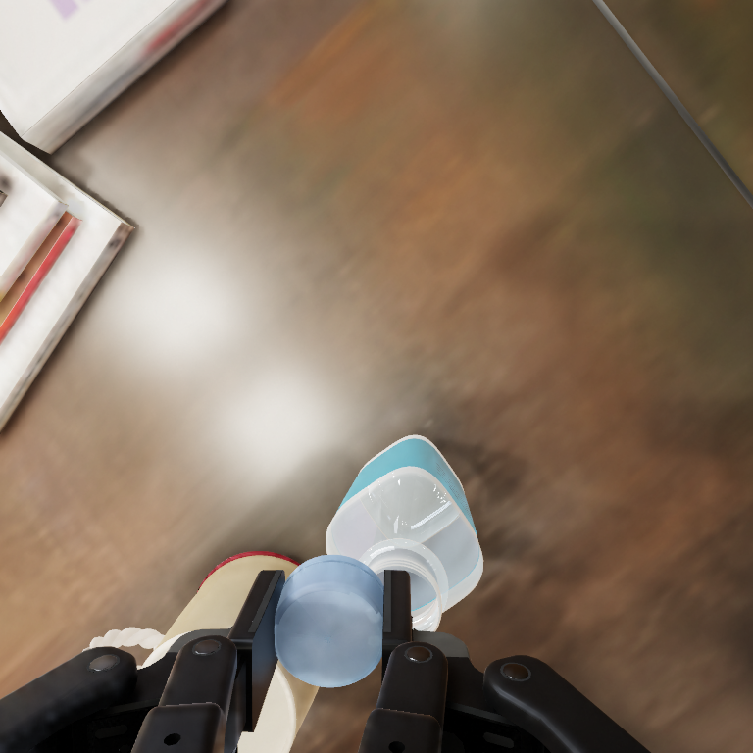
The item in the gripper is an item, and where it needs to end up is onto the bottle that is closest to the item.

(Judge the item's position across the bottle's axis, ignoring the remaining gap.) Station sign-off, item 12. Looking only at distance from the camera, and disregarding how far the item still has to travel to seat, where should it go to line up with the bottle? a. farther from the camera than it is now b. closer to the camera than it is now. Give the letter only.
a
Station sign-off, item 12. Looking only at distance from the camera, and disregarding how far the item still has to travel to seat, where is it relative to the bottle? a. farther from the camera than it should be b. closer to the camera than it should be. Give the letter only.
b
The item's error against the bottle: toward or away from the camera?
Toward
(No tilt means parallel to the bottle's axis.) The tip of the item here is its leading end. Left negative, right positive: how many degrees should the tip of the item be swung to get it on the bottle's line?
6°
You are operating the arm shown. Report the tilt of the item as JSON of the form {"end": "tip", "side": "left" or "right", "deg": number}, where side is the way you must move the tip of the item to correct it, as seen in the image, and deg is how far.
{"end": "tip", "side": "right", "deg": 6}
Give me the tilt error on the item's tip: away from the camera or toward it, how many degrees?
Toward the camera, 6°
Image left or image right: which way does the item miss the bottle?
Image left
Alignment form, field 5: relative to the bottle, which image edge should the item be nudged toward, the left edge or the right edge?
Right edge
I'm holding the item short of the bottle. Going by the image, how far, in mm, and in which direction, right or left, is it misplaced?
18.5 mm, left
